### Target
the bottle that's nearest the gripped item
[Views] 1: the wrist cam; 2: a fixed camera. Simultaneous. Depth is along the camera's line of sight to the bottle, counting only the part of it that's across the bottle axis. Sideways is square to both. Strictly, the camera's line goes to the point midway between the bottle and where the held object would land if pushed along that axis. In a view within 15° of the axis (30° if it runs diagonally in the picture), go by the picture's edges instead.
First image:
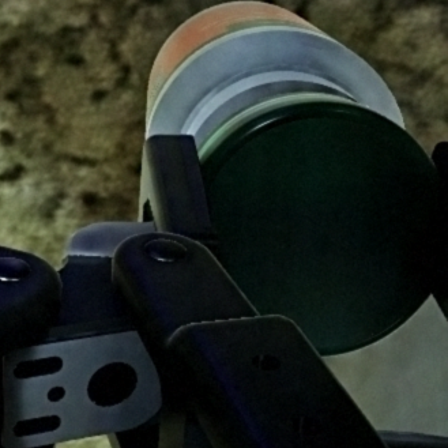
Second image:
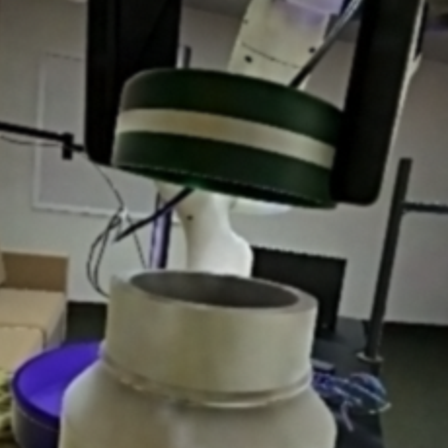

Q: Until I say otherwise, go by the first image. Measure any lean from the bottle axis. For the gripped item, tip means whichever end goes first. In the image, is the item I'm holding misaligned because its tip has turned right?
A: No
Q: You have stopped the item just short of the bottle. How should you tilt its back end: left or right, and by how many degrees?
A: Left, 4°
